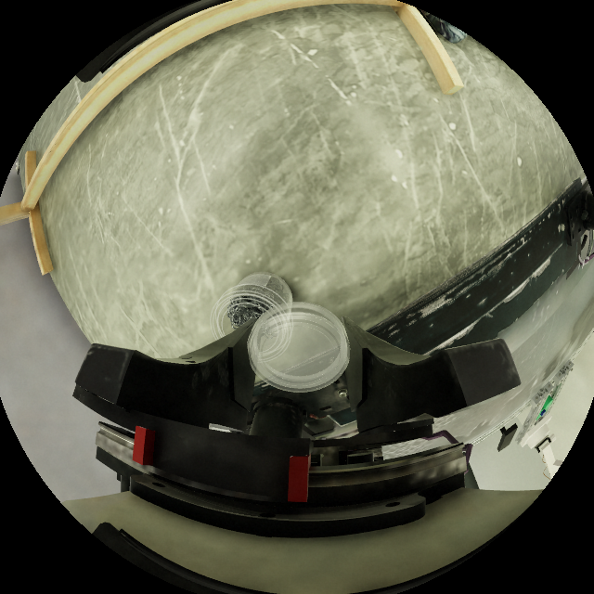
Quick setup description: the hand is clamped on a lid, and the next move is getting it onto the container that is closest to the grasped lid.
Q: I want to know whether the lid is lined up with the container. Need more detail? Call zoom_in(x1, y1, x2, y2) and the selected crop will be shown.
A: zoom_in(140, 210, 440, 510)
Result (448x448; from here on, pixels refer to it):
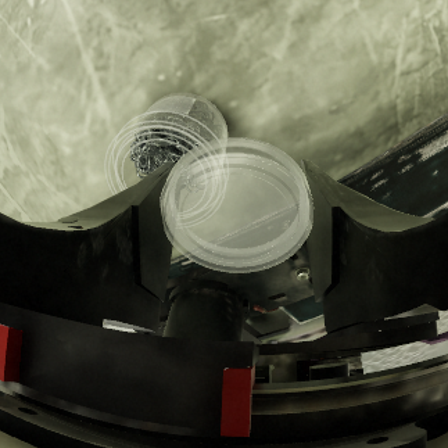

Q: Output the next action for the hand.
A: Shift the lid 33.5 mm to the left and 11.1 mm further from the camera. Then slide it straight on.

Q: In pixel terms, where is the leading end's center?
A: [237, 203]

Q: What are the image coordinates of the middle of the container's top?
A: [162, 180]

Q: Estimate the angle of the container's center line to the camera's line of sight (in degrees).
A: 36°

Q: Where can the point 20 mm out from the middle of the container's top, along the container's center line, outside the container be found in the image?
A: [150, 205]

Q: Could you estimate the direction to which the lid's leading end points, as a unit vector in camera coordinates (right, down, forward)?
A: [0.05, -0.39, 0.92]

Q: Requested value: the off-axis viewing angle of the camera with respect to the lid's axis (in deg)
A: 36°

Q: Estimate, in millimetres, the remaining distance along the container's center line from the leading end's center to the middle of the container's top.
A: 16.7 mm

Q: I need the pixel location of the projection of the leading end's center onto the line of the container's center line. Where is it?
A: [152, 201]

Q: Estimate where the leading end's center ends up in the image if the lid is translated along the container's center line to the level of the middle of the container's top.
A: [238, 180]
